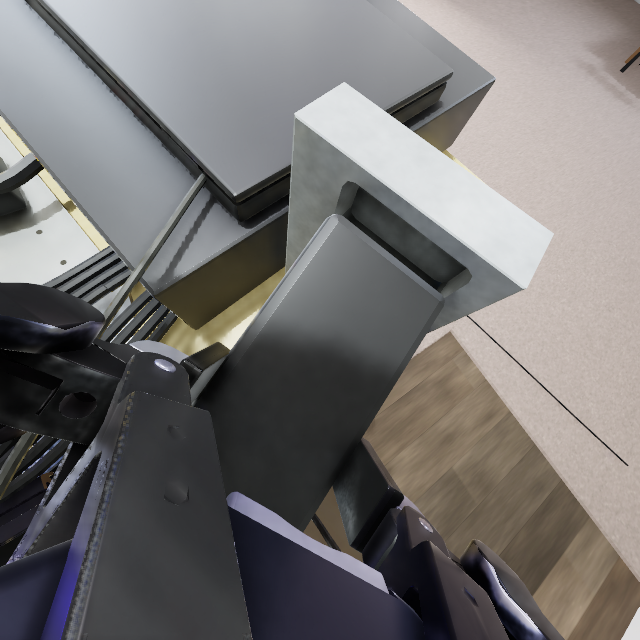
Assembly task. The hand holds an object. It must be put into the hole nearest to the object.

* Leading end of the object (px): (380, 262)

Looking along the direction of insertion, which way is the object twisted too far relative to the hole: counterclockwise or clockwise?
clockwise

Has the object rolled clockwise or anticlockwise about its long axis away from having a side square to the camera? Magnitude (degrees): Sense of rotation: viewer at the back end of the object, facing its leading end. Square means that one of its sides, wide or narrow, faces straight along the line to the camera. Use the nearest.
Clockwise, 12.2°
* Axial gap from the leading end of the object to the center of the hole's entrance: 7 mm
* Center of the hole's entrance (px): (390, 251)
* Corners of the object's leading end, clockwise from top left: (337, 207), (449, 296), (411, 302), (323, 234)
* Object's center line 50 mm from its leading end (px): (322, 348)
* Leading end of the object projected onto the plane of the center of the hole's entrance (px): (387, 254)

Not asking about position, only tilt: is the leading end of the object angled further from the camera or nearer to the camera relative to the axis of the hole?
Nearer

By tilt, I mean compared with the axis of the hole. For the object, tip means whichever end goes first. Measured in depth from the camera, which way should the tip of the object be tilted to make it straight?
Away from the camera
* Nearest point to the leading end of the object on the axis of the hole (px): (383, 259)
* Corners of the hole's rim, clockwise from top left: (345, 175), (478, 276), (425, 309), (328, 232)
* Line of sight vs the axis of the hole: 48.1°
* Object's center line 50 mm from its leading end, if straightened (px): (316, 337)

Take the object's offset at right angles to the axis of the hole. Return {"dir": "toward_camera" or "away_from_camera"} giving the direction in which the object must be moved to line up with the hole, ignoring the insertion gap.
{"dir": "toward_camera"}

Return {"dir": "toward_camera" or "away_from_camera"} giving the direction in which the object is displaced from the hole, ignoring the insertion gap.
{"dir": "away_from_camera"}
